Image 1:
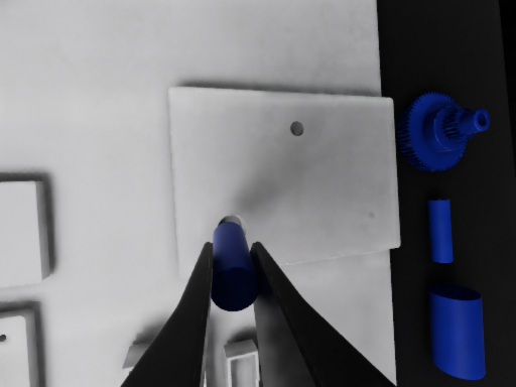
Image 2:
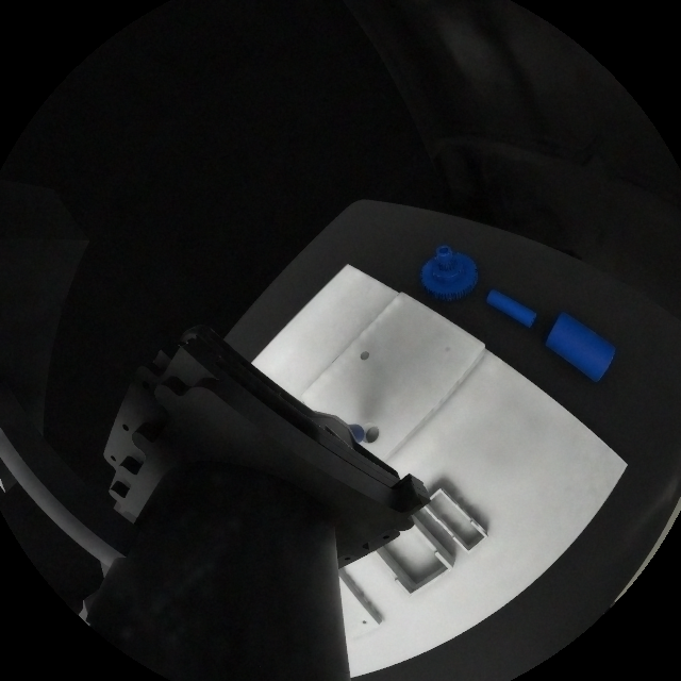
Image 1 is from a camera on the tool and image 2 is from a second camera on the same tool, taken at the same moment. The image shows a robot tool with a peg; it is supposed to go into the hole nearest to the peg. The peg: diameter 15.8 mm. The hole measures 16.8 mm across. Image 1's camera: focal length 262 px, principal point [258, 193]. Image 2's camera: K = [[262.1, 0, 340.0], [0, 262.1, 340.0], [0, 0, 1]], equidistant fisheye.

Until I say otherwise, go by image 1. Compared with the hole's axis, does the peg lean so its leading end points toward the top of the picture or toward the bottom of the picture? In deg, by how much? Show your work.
Leading end at [228, 236]
30 mm back along its center line: [231, 263]
If it were straight, that would be at [242, 248]
The difference has a component of 15.2 px toward the bottom of the picture
At about 2.57 px/mm, that's 15.2 / 2.57 = 5.9 mm
Its rear end leans asin(5.9 / 30) = 11° that way, so its leading end points toward the top of the picture
Answer: up, 11°

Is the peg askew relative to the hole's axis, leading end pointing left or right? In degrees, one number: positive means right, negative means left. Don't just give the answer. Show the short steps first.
Leading end at [228, 236]
30 mm back along its center line: [231, 263]
If it were straight, that would be at [242, 248]
The difference has a component of 9.6 px left
At about 2.52 px/mm, that's 9.6 / 2.52 = 3.8 mm
Its rear end leans asin(3.8 / 30) = 7° that way, so its leading end points right
Answer: +7

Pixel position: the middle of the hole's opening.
[232, 229]

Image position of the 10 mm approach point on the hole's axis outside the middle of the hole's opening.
[235, 232]

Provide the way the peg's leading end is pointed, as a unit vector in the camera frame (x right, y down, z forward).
[-0.15, -0.19, 0.97]

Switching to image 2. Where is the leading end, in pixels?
[355, 433]

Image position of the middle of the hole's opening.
[369, 433]

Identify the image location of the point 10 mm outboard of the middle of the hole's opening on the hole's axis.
[364, 430]

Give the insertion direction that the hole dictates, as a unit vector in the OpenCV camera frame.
[0.46, 0.47, 0.75]

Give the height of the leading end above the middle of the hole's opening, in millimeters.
19.7 mm

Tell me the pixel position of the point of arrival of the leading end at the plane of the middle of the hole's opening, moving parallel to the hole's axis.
[364, 437]

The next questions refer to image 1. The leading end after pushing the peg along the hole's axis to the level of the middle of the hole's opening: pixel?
[222, 231]
